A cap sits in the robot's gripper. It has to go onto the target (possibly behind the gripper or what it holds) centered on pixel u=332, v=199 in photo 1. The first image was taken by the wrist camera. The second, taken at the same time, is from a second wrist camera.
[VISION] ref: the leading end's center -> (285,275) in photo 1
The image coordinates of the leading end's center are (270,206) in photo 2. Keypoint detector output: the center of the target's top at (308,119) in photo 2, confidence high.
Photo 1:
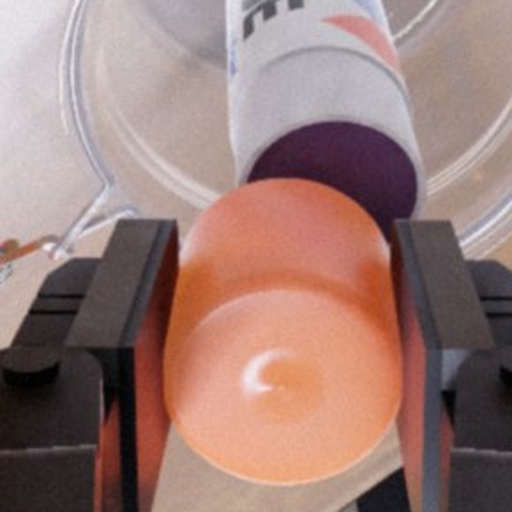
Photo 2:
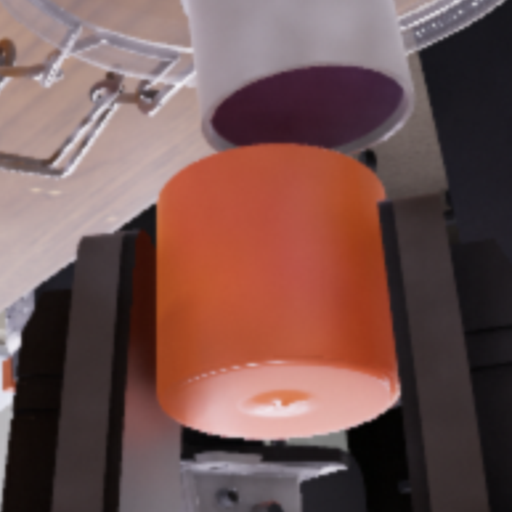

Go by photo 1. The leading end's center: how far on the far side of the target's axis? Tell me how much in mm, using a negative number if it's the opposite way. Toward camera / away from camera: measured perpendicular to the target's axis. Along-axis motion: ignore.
6.0
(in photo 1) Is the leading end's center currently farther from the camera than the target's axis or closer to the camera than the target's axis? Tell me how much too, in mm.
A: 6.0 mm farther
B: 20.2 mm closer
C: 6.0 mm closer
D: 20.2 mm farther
A
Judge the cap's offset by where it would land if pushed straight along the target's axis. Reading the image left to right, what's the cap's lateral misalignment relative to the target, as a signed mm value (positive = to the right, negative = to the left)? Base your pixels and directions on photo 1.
-7.1 mm
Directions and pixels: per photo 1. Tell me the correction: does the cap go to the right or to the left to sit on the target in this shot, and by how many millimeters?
To the right, 7.1 millimeters
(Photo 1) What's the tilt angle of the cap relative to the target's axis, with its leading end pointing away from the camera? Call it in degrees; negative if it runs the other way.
8
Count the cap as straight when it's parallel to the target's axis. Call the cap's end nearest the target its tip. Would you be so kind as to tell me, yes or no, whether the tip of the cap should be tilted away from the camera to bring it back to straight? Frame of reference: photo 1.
No
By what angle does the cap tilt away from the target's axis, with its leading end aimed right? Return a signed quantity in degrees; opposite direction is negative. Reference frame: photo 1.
3
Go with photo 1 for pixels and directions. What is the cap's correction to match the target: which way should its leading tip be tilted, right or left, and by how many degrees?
Left, 3 degrees
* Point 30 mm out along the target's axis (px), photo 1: (355,349)
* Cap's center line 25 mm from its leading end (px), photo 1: (282,387)
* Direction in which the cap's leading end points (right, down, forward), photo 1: [0.01, -0.30, 0.96]
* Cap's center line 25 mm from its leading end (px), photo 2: (281,406)
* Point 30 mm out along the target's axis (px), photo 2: (349,370)
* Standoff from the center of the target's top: 7.1 mm
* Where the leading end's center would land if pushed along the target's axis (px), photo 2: (263,153)
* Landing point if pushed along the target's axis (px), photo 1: (282,243)
